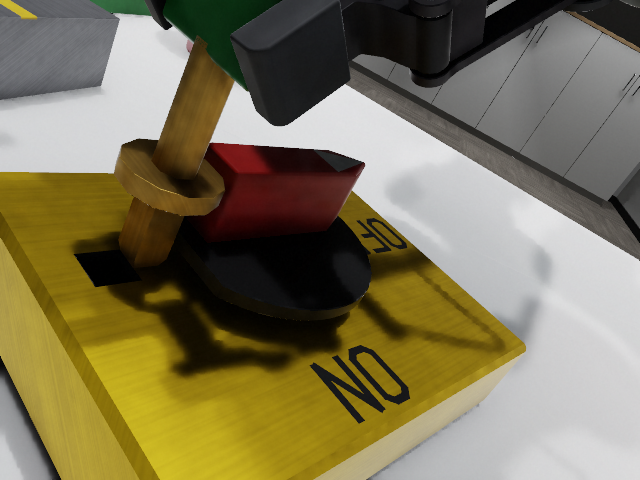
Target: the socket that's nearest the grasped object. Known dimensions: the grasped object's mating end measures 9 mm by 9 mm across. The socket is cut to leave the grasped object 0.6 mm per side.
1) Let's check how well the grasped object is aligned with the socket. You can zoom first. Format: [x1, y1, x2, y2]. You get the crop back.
[40, 130, 250, 340]
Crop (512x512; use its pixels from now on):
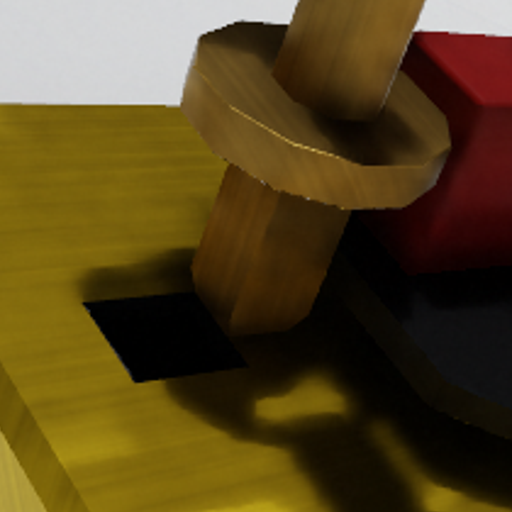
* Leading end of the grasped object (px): (242, 312)
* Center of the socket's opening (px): (166, 335)
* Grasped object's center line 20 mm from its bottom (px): (304, 151)
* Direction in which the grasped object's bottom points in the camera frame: [-0.44, 0.78, 0.44]
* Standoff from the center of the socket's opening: 1 mm
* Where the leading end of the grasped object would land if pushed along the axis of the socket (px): (239, 320)
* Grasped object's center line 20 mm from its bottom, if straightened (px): (302, 151)

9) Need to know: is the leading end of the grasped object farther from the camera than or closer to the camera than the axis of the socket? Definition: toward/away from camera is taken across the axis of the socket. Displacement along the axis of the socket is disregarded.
Farther

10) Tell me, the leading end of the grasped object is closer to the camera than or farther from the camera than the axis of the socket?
Farther

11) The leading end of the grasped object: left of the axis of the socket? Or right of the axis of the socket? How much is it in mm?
6 mm right

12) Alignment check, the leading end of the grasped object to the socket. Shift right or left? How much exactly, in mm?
6 mm left

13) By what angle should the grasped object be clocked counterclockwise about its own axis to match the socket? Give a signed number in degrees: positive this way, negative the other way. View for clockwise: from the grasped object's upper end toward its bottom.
1
